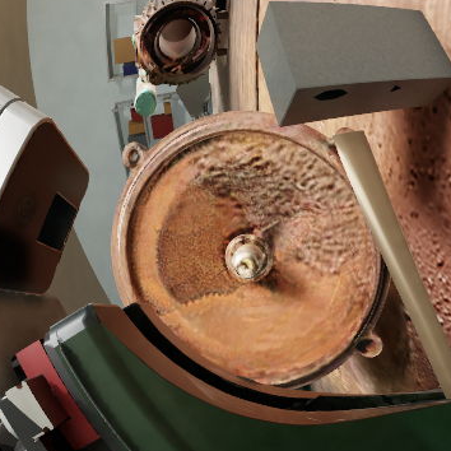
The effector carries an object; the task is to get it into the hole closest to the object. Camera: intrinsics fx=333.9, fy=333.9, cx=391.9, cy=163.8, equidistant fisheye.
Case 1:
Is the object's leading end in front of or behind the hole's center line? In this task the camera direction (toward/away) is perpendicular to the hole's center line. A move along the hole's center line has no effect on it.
Behind

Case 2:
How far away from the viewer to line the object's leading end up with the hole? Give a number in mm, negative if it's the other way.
-7.4
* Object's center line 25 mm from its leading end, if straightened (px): (374, 197)
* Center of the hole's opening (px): (331, 94)
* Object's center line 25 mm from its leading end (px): (374, 198)
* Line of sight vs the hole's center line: 63°
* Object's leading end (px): (348, 132)
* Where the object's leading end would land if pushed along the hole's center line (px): (336, 102)
